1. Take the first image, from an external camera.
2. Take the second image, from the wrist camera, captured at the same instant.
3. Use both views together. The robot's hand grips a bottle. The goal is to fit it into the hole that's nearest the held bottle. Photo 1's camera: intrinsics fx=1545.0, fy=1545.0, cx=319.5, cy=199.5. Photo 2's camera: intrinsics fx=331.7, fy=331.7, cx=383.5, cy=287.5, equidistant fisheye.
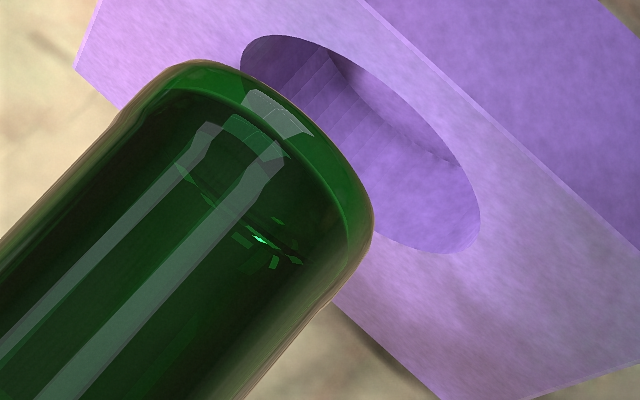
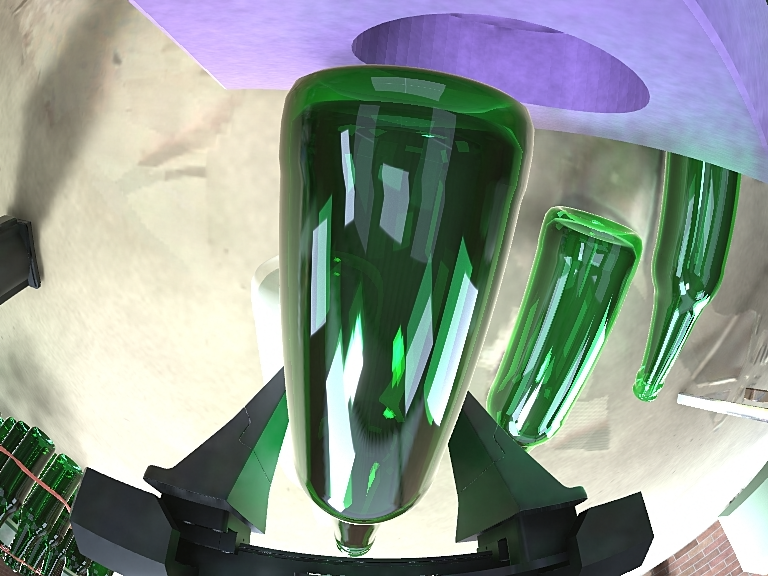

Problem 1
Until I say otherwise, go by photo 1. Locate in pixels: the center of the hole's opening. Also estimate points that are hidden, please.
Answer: [356, 148]
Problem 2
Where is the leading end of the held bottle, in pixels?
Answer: [277, 149]
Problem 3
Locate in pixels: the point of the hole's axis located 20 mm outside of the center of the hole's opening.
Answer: [302, 209]
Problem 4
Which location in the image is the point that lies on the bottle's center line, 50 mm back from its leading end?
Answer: [140, 301]
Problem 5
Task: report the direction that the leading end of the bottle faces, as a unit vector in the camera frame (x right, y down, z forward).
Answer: [0.61, -0.70, 0.37]
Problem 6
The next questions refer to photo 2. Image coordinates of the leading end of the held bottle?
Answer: [412, 88]
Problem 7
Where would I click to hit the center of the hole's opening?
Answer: [500, 73]
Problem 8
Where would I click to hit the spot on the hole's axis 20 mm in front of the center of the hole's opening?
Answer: [489, 153]
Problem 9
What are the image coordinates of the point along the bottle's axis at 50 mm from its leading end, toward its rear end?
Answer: [390, 262]
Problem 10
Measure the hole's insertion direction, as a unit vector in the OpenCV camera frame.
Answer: [0.11, -0.90, -0.42]
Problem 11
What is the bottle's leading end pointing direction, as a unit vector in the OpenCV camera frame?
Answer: [0.11, -0.90, -0.43]
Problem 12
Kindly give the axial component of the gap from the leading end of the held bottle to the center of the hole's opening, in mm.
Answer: 5 mm
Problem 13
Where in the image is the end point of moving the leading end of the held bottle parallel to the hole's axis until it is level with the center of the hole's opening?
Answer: [415, 70]
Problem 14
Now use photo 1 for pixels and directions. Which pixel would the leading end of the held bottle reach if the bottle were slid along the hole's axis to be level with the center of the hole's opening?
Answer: [291, 134]
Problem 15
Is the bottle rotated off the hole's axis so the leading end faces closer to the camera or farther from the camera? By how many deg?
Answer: 0°
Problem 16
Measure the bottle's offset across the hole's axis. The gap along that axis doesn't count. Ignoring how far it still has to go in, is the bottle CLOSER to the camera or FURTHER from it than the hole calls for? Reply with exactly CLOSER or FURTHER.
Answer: FURTHER
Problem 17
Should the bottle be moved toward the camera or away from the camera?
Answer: toward the camera
